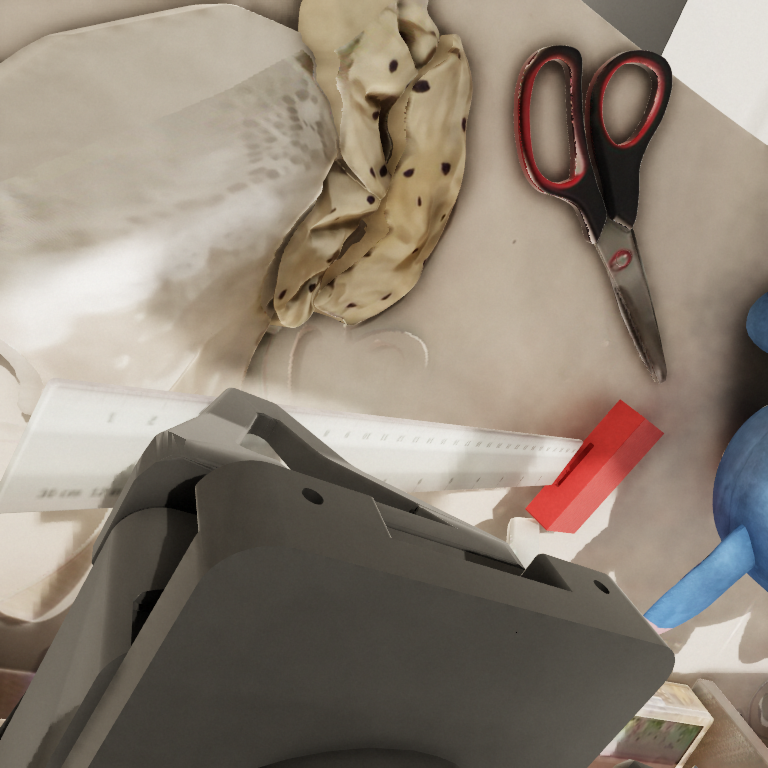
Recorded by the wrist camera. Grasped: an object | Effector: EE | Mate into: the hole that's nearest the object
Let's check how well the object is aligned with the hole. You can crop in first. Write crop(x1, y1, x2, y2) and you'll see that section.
crop(460, 370, 600, 510)
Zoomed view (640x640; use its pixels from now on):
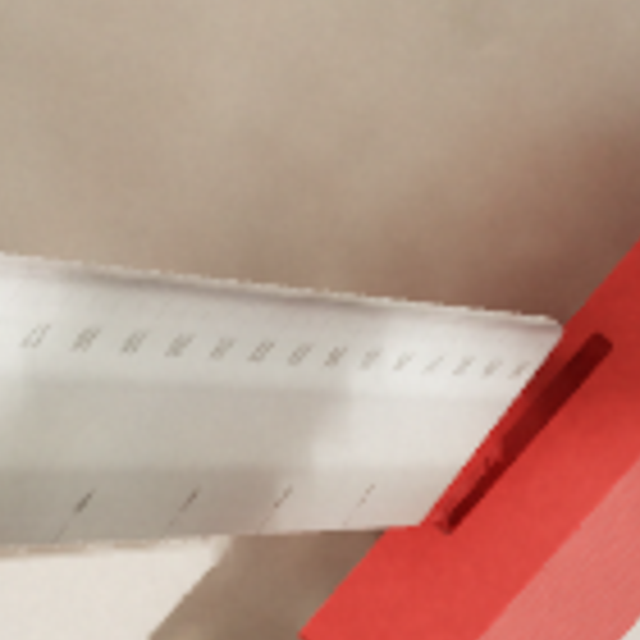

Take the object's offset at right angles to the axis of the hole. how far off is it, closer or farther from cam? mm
farther, 2 mm

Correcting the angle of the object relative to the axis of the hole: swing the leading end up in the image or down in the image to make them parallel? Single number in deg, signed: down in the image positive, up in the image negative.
7

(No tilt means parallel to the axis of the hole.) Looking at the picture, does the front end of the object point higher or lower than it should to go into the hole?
higher

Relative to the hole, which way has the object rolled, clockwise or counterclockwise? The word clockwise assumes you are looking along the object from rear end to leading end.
counterclockwise

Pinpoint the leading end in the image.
(485, 423)

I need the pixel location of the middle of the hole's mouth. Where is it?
(521, 434)

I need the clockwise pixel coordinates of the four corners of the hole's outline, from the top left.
(596, 329), (615, 345), (447, 538), (428, 521)

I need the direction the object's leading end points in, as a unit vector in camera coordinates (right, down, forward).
[0.58, 0.11, 0.81]

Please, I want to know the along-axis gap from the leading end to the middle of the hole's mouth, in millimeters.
8

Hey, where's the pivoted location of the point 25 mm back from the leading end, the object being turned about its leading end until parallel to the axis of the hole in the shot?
(418, 397)

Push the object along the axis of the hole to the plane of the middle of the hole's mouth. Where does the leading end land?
(506, 431)

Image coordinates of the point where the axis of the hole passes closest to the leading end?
(500, 426)

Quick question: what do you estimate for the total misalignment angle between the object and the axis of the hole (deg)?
7
